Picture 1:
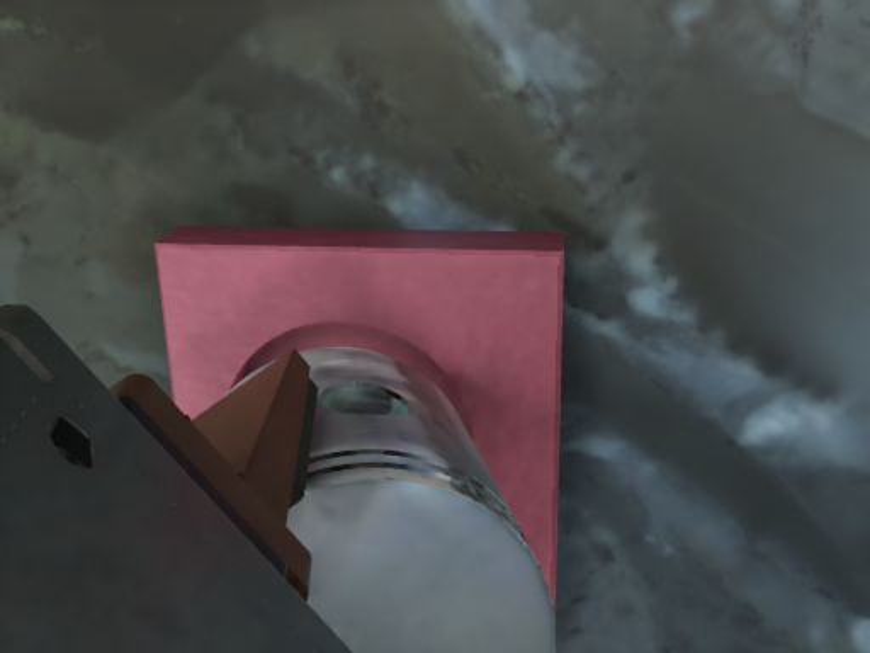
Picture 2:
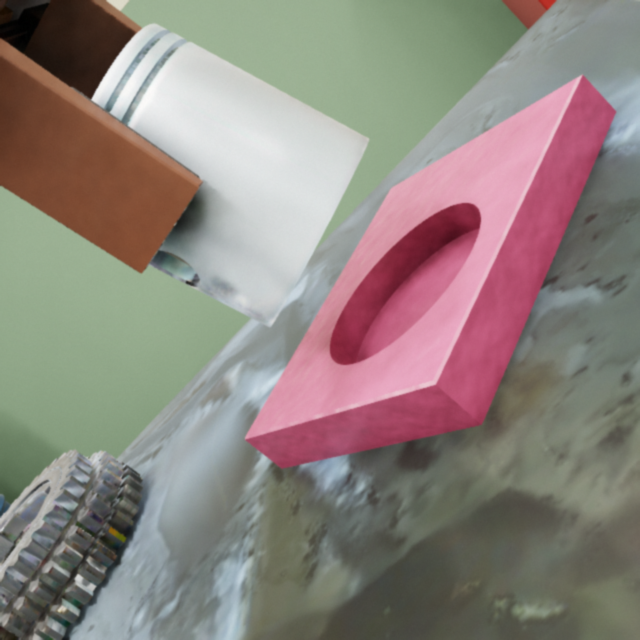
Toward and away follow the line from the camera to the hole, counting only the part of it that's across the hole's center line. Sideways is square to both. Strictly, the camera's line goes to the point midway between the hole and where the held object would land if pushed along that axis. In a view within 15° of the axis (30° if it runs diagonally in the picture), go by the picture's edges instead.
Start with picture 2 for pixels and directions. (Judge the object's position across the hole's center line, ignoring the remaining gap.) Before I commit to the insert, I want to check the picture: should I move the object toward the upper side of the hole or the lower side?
Move it toward the upper side in the picture.
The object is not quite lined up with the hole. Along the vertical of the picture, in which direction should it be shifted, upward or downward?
Upward
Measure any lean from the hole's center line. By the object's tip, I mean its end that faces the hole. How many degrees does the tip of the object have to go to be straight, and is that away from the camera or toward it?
12°, away from the camera
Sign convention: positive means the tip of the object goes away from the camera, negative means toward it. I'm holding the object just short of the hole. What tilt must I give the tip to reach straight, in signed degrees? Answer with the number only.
12
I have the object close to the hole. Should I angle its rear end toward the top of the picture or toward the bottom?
Top
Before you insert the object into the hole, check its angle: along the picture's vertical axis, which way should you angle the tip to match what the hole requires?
Down
